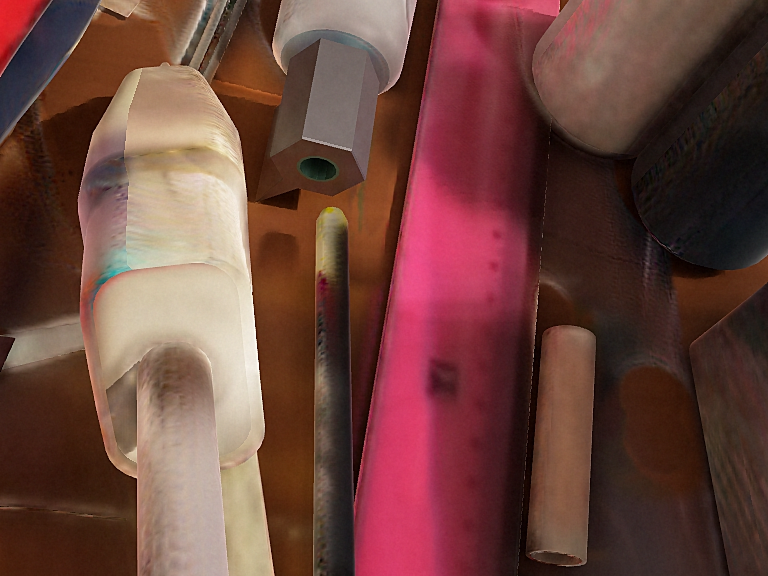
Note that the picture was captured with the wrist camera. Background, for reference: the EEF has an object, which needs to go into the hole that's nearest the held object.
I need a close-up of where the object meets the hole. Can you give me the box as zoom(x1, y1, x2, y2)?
zoom(220, 130, 440, 350)
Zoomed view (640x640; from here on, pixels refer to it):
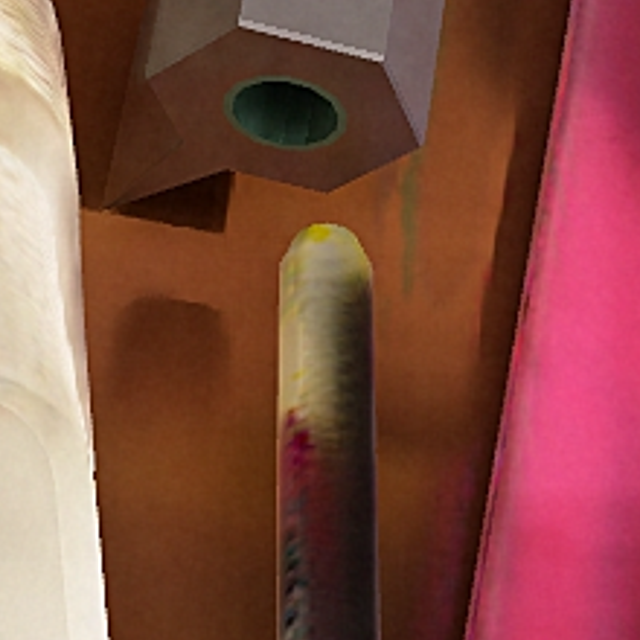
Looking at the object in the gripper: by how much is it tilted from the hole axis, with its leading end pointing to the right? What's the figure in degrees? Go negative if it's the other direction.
-7
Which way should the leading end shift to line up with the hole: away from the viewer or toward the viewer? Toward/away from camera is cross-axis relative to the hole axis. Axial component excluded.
Toward
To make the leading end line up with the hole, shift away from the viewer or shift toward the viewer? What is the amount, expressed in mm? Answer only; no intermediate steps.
8 mm toward
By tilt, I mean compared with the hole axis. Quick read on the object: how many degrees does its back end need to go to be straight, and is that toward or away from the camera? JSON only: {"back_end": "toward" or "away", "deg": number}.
{"back_end": "away", "deg": 10}
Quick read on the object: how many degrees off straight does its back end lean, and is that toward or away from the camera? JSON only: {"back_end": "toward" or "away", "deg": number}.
{"back_end": "toward", "deg": 10}
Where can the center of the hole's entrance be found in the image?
(285, 113)
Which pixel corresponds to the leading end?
(325, 245)
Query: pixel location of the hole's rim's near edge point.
(289, 82)
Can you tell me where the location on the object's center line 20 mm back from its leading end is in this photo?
(326, 423)
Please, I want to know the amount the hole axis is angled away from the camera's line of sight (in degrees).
55
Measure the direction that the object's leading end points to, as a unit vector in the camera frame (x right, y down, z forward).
[-0.04, -0.80, 0.60]
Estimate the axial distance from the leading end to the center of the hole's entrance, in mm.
8
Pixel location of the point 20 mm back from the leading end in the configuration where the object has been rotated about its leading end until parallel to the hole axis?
(294, 440)
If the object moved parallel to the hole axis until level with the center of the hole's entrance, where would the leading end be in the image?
(337, 172)
